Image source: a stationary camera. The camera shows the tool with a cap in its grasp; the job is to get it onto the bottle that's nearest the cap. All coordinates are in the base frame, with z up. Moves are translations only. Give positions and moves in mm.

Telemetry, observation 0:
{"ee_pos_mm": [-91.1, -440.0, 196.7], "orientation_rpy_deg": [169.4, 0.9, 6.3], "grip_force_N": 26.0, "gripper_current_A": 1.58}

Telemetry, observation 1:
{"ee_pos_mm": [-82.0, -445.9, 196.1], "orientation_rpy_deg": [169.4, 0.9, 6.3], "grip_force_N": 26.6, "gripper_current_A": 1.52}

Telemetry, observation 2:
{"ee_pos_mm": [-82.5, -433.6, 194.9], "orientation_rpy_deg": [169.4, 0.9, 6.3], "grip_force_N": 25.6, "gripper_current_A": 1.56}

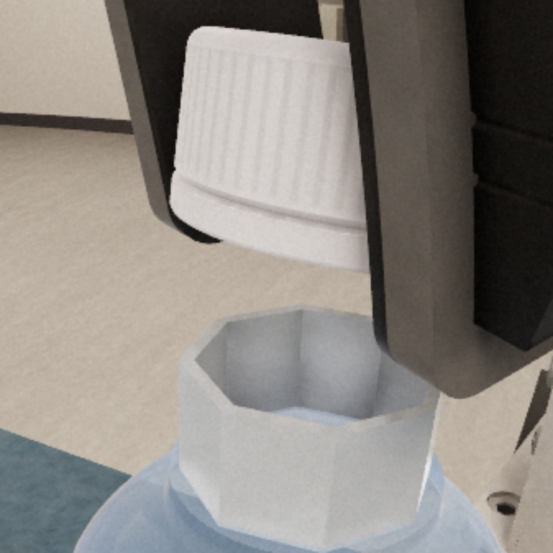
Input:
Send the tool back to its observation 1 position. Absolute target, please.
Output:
[-82.0, -445.9, 196.1]
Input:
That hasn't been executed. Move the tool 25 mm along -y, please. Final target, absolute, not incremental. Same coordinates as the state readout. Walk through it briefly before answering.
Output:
Now at [-82.5, -433.6, 194.9]
Move by [0.0, -25.0, 0.0]
x: -82.5 + 0.0 = -82.5
y: -433.6 - 25.0 = -458.6
z: 194.9 + 0.0 = 194.9
So: [-82.5, -458.6, 194.9]
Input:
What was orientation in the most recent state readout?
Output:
[169.4, 0.9, 6.3]
